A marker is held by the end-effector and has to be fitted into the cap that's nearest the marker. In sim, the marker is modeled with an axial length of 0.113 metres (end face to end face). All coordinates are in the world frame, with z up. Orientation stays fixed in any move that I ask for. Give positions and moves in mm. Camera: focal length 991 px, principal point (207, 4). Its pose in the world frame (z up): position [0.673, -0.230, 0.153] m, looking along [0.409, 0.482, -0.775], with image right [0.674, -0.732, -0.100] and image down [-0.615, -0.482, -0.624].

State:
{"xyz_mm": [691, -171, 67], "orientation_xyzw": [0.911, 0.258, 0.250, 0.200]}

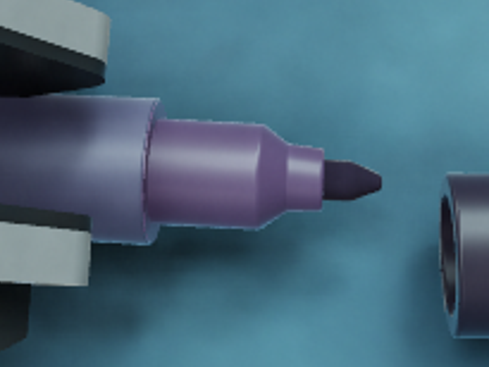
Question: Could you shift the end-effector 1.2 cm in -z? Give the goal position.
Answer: [691, -171, 55]
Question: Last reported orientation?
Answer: [0.911, 0.258, 0.250, 0.200]
